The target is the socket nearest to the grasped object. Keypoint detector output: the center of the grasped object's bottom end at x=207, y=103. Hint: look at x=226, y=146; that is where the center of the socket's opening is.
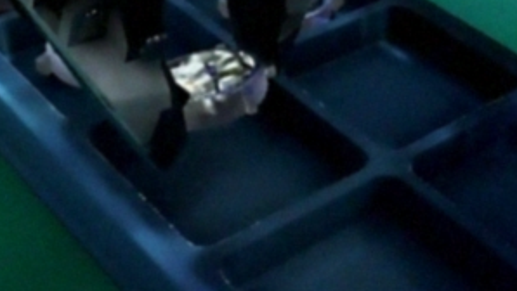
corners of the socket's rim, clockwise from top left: x=78, y=131, x=249, y=62, x=376, y=160, x=198, y=252
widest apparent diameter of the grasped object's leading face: 123 px
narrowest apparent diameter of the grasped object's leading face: 50 px
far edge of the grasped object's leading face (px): x=210, y=78
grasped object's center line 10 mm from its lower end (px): x=199, y=73
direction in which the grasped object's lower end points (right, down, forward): [0.18, 0.85, 0.50]
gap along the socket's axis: 8.6 mm
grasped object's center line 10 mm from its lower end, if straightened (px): x=207, y=75
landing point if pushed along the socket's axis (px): x=207, y=126
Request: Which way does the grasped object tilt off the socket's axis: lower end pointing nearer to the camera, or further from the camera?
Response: nearer
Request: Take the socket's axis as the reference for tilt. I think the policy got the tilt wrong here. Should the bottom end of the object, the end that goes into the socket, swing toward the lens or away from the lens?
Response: away
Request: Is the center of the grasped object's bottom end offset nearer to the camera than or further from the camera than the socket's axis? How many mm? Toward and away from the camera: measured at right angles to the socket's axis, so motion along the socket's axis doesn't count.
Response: 9.2 mm further
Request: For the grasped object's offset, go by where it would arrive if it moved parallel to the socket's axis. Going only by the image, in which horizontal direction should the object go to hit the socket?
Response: Rightward
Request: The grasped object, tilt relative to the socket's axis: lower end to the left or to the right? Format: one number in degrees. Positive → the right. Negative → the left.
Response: 12.9
